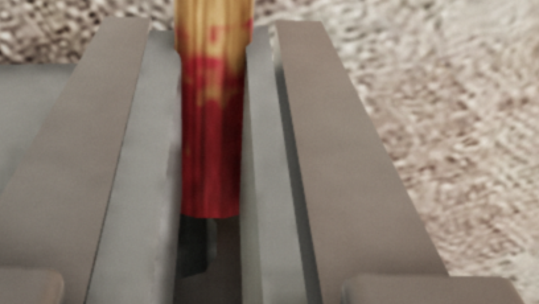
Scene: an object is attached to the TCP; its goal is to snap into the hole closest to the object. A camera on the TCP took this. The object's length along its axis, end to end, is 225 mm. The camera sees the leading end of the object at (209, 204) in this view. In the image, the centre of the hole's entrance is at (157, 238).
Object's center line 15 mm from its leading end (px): (212, 64)
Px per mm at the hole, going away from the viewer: 6.8
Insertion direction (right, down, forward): [-0.01, 0.85, 0.52]
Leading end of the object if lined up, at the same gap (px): (156, 215)
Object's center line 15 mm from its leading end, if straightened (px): (210, 62)
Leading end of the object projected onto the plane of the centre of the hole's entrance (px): (209, 227)

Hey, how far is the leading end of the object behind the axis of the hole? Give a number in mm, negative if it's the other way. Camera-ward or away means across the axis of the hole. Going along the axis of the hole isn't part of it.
1.6

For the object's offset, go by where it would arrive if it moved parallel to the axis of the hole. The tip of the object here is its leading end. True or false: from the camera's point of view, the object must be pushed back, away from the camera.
False

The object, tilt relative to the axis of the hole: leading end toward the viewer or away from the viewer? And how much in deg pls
Away, 1 degree

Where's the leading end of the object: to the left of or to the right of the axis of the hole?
Right

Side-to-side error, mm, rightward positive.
5.0 mm
